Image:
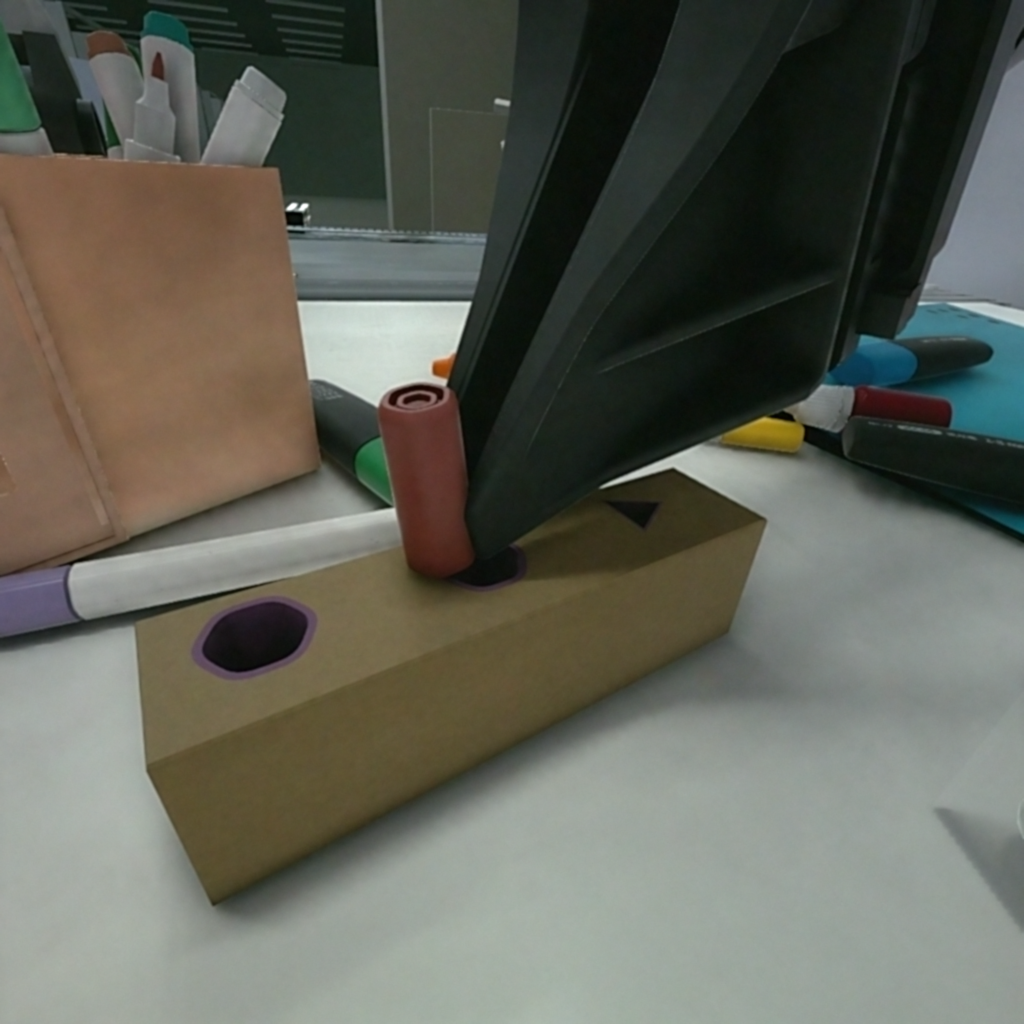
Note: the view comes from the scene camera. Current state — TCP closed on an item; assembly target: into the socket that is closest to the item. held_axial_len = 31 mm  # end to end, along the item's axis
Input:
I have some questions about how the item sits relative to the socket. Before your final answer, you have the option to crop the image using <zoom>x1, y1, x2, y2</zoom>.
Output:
<zoom>260, 310, 560, 610</zoom>
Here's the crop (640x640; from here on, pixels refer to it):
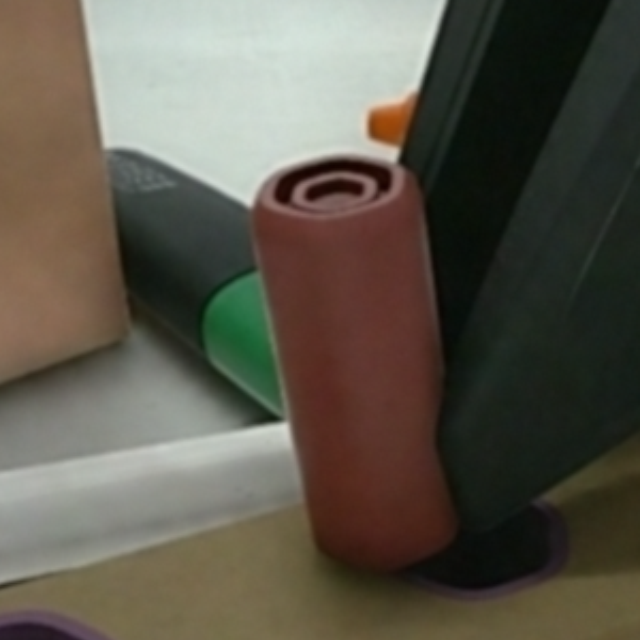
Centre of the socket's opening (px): [472, 535]
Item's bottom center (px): [387, 521]
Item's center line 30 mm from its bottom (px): [334, 192]
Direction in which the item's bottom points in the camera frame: [0.04, 0.80, 0.61]
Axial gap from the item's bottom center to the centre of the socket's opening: 1.2 mm
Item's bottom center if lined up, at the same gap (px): [472, 524]
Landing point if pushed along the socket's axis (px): [387, 533]
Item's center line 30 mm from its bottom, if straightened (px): [381, 175]

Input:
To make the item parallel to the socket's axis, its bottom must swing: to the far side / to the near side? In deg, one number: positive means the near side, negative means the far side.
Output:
5.4

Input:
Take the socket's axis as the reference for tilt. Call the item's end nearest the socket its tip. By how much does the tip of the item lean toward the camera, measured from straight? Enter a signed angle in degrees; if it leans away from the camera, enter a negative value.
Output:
-5.4°

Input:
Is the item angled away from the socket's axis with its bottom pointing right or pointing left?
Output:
Right

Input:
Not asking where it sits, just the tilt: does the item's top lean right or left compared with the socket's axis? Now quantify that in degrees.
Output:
Left, 5.8°
